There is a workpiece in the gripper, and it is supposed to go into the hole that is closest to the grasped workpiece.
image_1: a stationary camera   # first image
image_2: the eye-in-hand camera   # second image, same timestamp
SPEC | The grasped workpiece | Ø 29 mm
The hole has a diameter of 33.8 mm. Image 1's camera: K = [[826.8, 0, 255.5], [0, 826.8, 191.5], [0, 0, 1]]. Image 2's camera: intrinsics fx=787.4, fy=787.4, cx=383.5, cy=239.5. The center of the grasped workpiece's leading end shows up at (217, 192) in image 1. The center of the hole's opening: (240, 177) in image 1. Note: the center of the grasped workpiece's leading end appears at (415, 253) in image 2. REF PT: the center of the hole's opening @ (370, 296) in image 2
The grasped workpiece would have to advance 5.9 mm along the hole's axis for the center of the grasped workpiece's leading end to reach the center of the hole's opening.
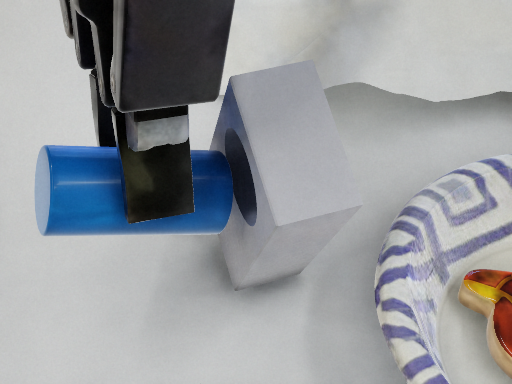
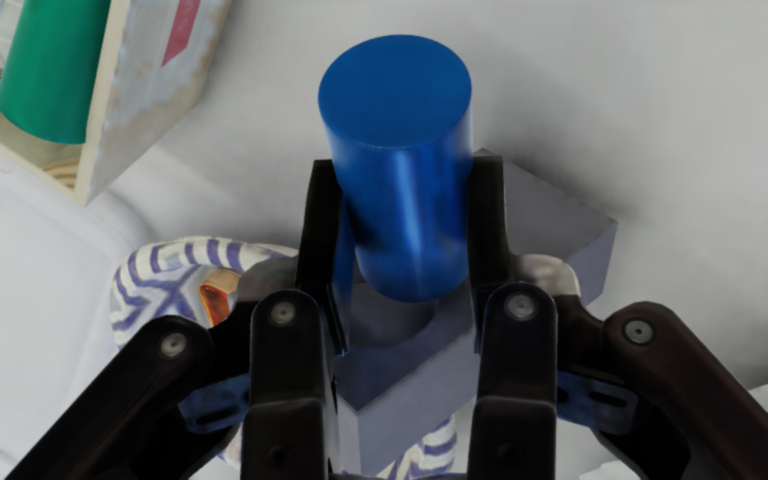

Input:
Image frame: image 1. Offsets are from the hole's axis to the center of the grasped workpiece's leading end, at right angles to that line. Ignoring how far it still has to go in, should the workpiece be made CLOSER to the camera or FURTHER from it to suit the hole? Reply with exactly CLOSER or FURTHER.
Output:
CLOSER
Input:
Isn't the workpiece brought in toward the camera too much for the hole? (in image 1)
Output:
No
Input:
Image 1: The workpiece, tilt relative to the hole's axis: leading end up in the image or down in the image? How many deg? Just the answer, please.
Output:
down, 13°
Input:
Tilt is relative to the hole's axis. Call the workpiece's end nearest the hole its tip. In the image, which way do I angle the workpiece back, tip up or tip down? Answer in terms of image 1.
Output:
Tip up
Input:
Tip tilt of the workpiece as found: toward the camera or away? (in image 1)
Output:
As found, the tip is tilted 12° away from the camera.
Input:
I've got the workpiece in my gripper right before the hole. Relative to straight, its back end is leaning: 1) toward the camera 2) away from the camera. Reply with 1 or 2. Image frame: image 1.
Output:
1
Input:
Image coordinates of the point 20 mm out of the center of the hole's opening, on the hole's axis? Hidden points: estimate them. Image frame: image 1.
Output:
(182, 190)
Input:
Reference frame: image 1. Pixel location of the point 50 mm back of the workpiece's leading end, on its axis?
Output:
(73, 190)
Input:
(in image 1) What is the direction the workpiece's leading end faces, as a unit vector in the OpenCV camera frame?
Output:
[0.91, 0.01, 0.42]
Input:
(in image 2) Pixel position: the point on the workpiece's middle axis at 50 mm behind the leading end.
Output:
(398, 122)
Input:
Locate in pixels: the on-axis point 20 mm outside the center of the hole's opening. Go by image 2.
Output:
(367, 234)
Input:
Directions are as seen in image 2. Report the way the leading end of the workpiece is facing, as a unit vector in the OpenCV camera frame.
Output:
[0.10, 0.53, 0.84]
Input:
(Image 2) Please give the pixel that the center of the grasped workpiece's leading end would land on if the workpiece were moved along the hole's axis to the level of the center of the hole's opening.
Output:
(415, 270)
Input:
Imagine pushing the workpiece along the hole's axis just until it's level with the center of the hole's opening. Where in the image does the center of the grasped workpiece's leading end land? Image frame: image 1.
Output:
(233, 188)
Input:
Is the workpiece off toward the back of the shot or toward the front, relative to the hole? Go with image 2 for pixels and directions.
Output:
Toward the back
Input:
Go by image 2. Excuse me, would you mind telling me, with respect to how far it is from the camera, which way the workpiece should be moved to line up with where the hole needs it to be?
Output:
Nearer the camera
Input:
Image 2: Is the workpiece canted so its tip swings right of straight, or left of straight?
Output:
Right
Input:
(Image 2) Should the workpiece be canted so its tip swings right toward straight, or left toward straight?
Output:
Left
